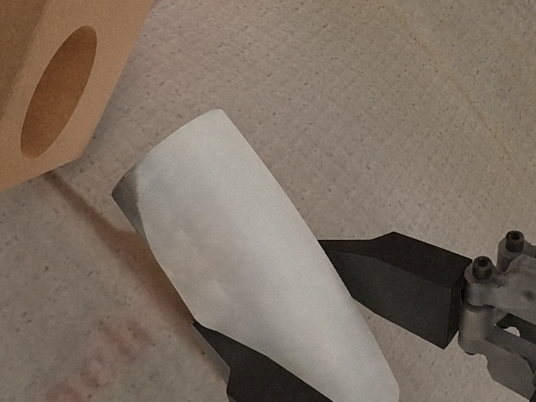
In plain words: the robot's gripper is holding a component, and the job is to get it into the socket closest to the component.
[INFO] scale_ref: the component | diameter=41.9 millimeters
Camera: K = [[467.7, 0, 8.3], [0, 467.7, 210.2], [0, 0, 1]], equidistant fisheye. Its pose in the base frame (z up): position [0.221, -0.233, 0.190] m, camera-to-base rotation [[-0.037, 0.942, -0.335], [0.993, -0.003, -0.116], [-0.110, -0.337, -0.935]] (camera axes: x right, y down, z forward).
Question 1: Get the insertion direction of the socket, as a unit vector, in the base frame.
[-0.52, -0.85, 0.00]

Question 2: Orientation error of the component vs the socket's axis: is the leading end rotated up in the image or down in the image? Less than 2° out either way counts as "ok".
Up

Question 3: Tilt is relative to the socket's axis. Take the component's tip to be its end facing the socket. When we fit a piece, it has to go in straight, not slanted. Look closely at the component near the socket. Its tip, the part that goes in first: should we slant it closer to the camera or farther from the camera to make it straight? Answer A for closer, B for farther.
A

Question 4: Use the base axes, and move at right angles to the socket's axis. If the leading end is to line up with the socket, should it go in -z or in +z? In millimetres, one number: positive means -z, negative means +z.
-5.7

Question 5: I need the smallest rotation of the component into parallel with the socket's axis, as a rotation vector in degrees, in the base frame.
[4, -2, 25]

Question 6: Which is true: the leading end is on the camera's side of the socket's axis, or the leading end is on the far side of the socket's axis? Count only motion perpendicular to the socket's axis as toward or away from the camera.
Far side

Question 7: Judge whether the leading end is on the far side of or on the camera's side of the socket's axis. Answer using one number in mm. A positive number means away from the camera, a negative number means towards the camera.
+5.7

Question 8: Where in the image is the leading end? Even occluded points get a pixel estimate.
(168, 154)

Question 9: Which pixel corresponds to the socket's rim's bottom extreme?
(29, 160)

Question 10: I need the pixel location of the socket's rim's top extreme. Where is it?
(93, 28)

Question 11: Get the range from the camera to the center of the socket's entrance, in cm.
14.1 cm

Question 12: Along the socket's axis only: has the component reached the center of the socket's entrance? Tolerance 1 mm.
No

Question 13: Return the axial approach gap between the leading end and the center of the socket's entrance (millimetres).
35.9 mm

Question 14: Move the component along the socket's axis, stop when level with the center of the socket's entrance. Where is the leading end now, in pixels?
(64, 100)

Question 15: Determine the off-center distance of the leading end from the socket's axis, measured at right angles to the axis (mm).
5.9 mm
